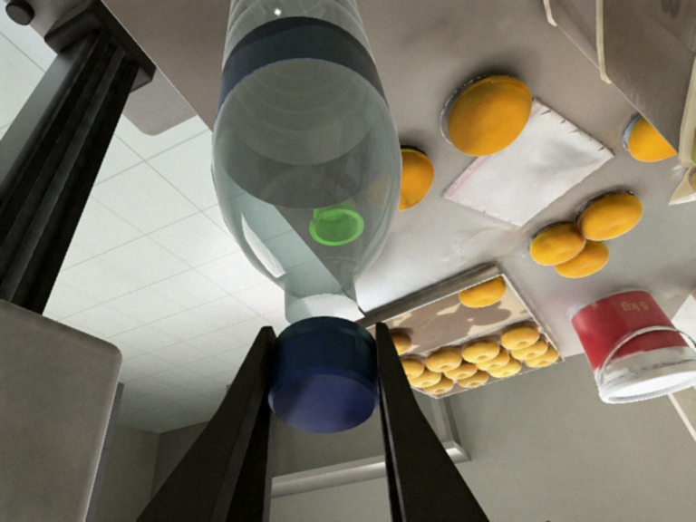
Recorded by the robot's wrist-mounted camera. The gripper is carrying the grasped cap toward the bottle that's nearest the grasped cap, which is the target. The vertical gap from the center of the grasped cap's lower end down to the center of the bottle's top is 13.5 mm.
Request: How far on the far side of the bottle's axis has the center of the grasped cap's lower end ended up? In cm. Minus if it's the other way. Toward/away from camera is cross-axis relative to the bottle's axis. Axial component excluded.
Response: 0.35

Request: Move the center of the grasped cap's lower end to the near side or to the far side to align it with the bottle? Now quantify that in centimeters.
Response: 0.35 cm to the near side

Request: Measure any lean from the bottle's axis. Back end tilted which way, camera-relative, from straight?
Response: Toward the camera.

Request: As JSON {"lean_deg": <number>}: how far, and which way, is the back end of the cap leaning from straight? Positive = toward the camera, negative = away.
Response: {"lean_deg": 17}

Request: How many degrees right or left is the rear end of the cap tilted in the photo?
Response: 6° left.
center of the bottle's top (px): (321,313)
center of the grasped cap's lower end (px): (325,353)
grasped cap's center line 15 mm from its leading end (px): (324,391)
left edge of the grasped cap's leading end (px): (273,354)
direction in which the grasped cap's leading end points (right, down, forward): [-0.02, -0.60, 0.80]
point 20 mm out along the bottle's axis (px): (326,367)
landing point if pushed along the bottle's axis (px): (322,318)
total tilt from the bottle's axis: 18 degrees
